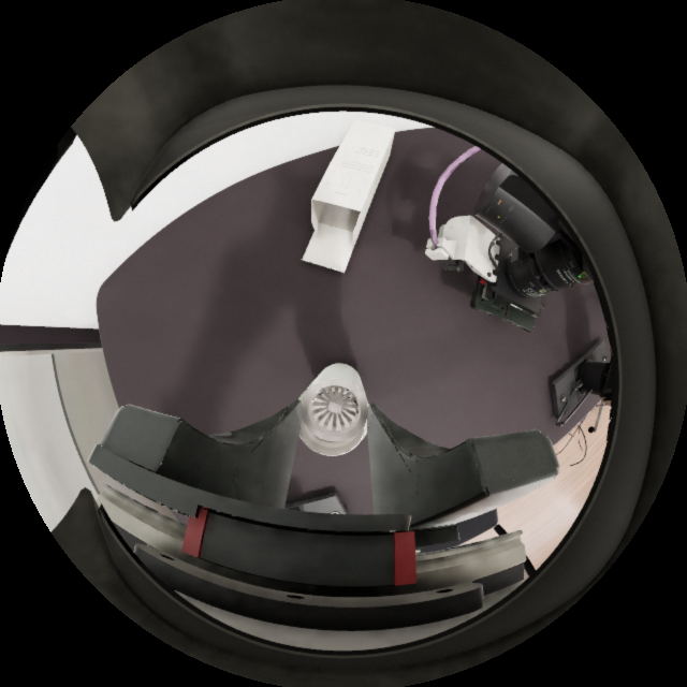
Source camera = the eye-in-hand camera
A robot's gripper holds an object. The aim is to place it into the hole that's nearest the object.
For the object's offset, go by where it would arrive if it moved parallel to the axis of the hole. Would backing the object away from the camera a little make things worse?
No
